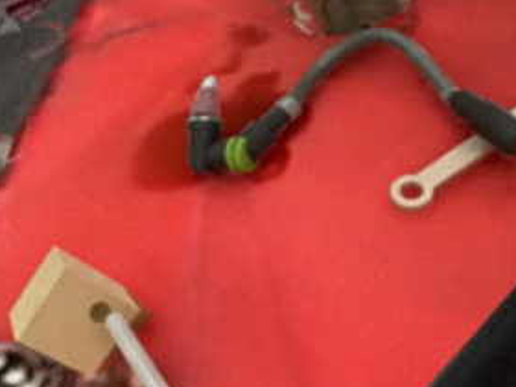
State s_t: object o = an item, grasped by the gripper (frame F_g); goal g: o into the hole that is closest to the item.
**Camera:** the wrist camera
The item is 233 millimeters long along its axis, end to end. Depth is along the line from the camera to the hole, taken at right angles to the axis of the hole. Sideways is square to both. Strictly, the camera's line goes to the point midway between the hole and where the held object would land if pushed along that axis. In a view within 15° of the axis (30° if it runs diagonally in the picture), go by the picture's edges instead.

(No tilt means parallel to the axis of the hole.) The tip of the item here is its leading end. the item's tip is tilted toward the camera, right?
yes
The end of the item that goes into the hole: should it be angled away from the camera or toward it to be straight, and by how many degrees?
Away from the camera, 17°
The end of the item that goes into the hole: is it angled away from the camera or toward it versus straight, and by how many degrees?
Toward the camera, 17°
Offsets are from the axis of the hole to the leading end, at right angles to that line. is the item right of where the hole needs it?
yes
